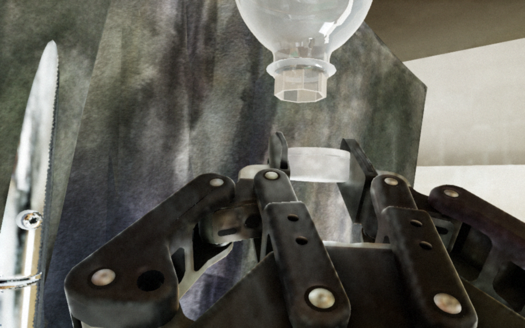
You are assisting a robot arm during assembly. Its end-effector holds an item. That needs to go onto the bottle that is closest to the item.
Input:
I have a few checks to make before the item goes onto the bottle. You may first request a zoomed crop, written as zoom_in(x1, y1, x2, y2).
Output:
zoom_in(210, 20, 390, 200)
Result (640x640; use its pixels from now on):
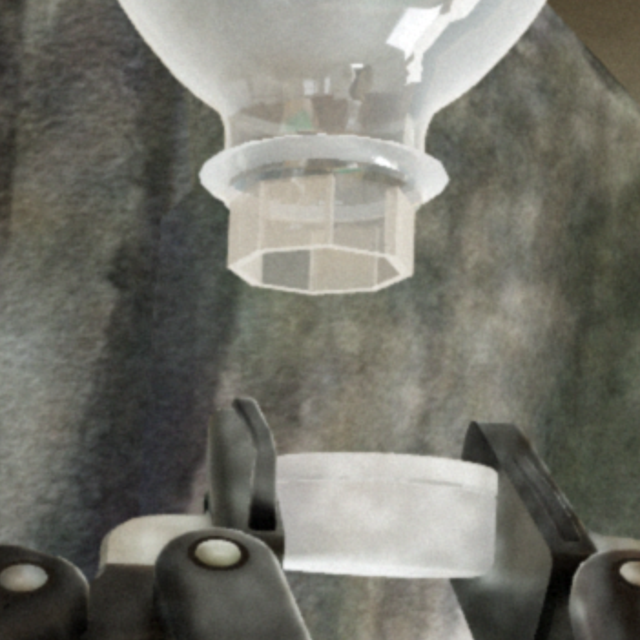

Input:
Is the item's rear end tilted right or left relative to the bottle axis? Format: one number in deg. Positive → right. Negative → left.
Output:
-1

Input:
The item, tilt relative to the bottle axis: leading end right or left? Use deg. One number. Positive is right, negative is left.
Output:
1

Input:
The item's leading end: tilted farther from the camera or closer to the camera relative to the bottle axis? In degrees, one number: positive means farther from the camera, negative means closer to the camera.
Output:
0

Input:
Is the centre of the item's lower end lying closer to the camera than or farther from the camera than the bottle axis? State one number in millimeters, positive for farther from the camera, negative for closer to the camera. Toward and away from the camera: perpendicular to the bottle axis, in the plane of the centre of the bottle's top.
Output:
-5.7

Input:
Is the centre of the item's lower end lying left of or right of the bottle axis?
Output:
right

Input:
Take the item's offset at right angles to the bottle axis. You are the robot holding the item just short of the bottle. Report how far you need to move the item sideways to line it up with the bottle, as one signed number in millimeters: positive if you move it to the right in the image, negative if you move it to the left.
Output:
-7.5 mm

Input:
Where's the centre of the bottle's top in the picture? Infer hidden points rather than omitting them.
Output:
[320, 271]

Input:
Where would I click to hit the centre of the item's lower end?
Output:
[375, 469]

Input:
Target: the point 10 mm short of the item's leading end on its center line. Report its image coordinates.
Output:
[371, 552]

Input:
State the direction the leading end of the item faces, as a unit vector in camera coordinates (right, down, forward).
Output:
[0.06, -0.99, 0.09]

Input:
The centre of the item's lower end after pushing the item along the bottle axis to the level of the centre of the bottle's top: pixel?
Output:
[382, 259]

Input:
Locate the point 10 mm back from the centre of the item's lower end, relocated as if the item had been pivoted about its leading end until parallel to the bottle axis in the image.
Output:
[372, 552]
